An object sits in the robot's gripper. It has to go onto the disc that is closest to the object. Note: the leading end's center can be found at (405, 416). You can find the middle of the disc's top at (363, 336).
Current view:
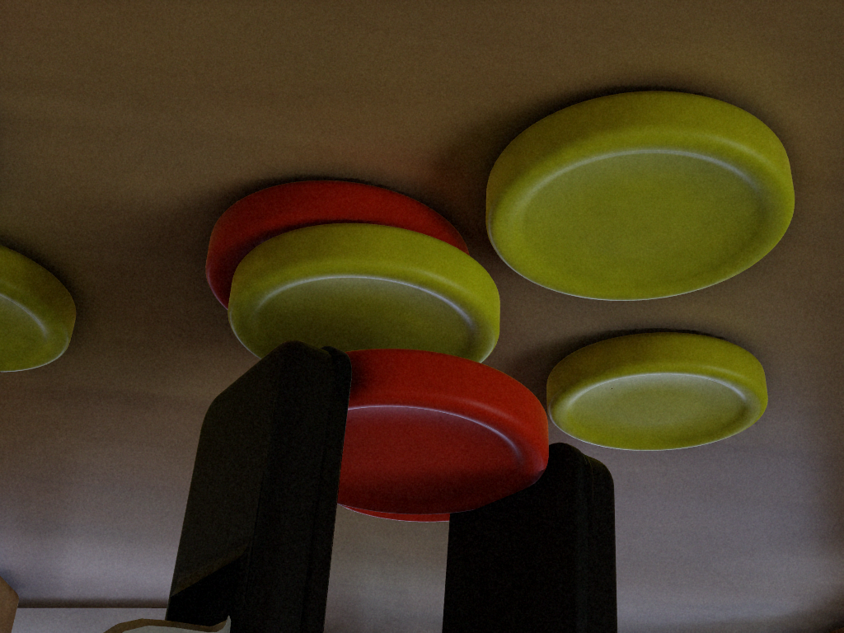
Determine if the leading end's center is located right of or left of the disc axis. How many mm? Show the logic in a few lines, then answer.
Leading end at (405, 416), disc at (363, 336)
Gap along the axis ≈ 10.0 mm
Pushed straight on, it lands at (409, 338)
Its miss has a component of 46.3 px right
Scale that way ≈ 8.55 px/mm
Offset = 46.3 / 8.55 = 5.4 mm
So: Right, 5.4 mm
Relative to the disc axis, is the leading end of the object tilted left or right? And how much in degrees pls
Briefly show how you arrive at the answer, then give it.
Leading end at (405, 416)
10 mm back along its center line: (399, 500)
If it were straight, that would be at (400, 503)
The difference has a component of 1.0 px left
At about 9.35 px/mm, that's 1.0 / 9.35 = 0.1 mm
Its back end leans asin(0.1 / 10) = 1° that way, so its leading end points right
So: Right, 1°
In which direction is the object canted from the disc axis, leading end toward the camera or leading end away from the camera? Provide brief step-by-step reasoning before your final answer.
Leading end at (405, 416)
10 mm back along its center line: (399, 500)
If it were straight, that would be at (400, 503)
The difference has a component of 1.9 px toward the camera
At about 2.95 px/mm, that's 1.9 / 2.95 = 0.6 mm
Its back end leans asin(0.6 / 10) = 3° that way, so its leading end points away from the camera
So: Away
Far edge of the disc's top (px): (362, 392)
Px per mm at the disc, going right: 8.6
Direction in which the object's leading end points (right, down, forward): [0.05, -0.84, 0.54]
